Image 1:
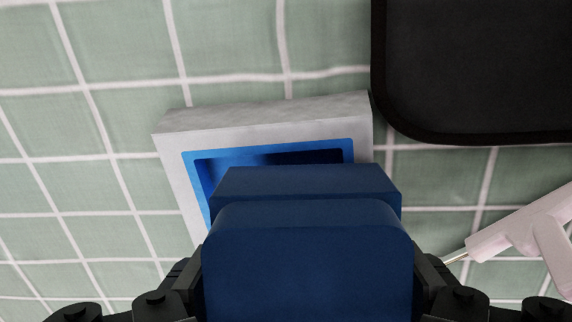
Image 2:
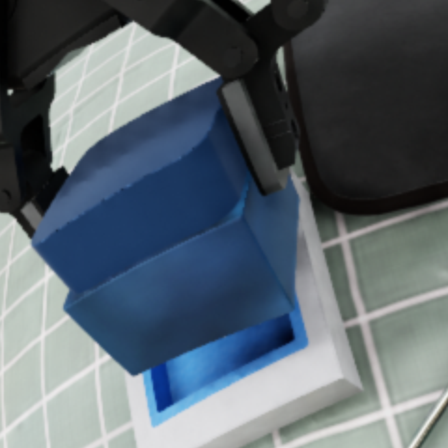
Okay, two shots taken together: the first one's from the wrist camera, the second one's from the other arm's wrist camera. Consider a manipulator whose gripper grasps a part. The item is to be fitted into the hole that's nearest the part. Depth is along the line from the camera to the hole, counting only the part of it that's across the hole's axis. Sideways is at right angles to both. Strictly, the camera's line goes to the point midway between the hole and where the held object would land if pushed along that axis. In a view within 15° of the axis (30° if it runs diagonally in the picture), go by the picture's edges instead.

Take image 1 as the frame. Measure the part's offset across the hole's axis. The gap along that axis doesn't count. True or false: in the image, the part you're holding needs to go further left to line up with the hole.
True
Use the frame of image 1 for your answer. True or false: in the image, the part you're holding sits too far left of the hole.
False
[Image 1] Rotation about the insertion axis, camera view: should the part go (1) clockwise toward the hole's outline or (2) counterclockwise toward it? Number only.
2
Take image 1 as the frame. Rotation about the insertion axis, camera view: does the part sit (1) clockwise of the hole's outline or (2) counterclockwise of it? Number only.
1
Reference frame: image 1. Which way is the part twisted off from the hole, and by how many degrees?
Clockwise, 5°
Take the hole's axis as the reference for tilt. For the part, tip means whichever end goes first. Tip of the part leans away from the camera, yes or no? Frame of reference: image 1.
Yes
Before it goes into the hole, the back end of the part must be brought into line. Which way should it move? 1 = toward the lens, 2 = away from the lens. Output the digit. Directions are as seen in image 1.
2
